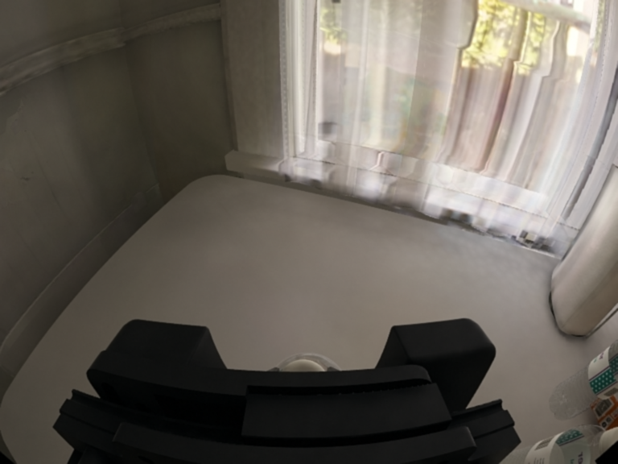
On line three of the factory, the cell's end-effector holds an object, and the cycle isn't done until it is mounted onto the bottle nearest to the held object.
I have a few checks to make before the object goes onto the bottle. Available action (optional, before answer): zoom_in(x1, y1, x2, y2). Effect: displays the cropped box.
zoom_in(240, 350, 350, 460)
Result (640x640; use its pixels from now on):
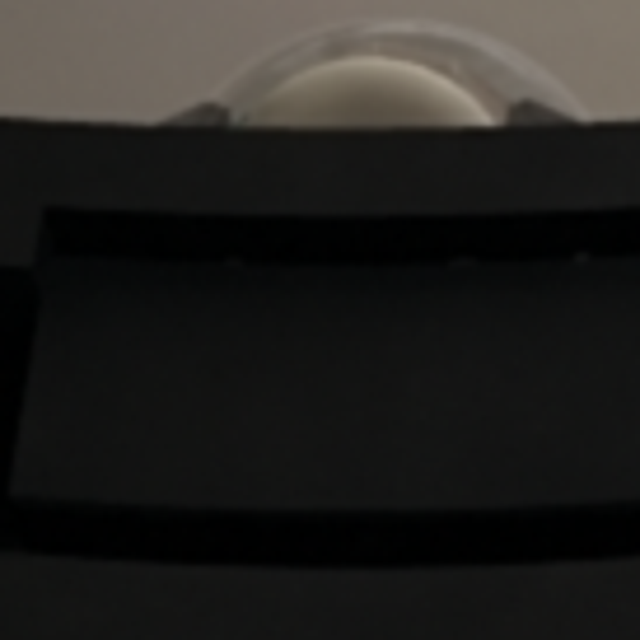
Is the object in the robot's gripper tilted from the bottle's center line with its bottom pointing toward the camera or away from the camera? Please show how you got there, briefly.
Bottom at (368, 195)
10 mm back along its center line: (368, 204)
If it were straight, that would be at (367, 164)
The difference has a component of 38.1 px toward the camera
At about 9.75 px/mm, that's 38.1 / 9.75 = 3.9 mm
Its rear end leans asin(3.9 / 10) = 23° that way, so its bottom points away from the camera
So: Away
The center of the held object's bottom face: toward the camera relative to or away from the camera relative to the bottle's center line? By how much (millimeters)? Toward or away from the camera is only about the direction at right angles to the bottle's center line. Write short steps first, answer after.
Bottom at (368, 195), bottle at (391, 135)
Gap along the axis ≈ 8.4 mm
Pushed straight on, it lands at (369, 219)
Its miss has a component of 83.8 px toward the camera
Scale that way ≈ 8.69 px/mm
Offset = 83.8 / 8.69 = 9.6 mm
So: Toward, 9.6 mm
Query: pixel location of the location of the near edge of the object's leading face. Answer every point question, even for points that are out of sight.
(370, 332)
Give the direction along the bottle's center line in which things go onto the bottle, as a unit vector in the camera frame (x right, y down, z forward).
[-0.01, 0.75, 0.66]
